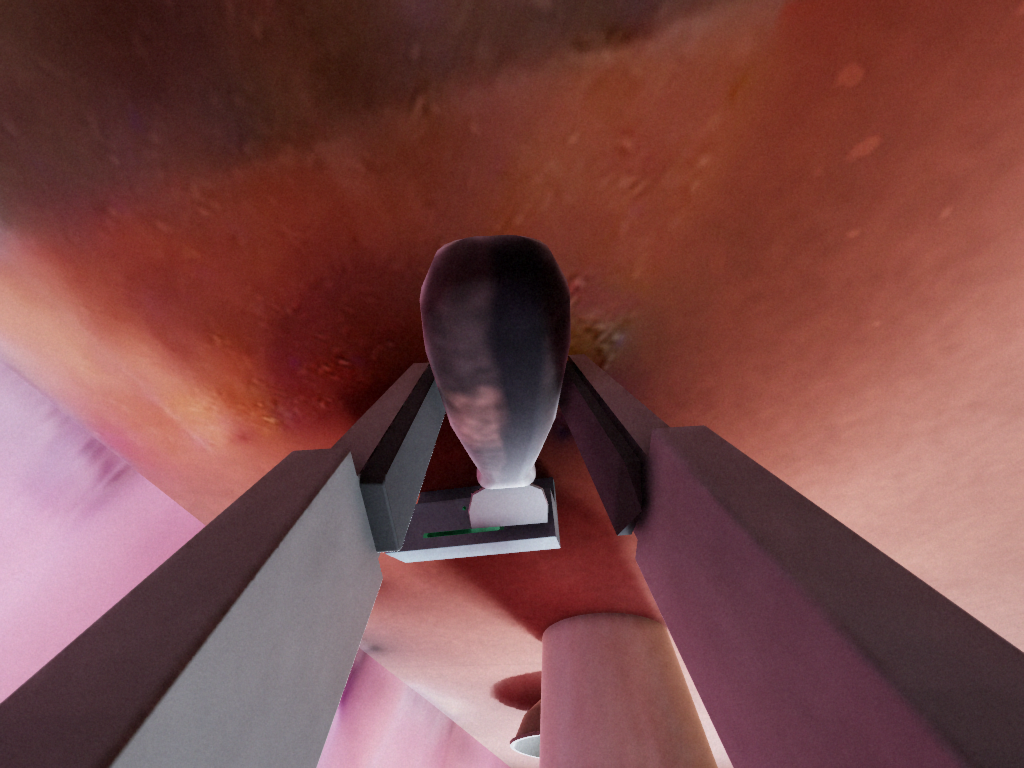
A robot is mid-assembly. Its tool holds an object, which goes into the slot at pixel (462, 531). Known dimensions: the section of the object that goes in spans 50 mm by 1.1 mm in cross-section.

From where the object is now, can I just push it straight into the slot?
Not yet. Swing the object's back end 12° left and 4° up in the image, pivoting on its leading end. Shift the object 34.0 mm left. Then guide it straight in.

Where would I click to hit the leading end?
(509, 524)

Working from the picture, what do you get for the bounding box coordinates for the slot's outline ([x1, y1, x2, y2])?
[427, 526, 499, 537]

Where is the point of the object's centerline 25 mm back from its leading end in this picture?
(508, 514)

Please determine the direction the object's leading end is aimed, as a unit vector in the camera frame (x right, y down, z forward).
[0.01, 0.59, 0.81]

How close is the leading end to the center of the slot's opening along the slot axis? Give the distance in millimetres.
7.2 mm

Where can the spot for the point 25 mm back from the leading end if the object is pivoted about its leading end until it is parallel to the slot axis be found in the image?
(500, 512)

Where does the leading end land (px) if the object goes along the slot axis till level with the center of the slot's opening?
(511, 528)
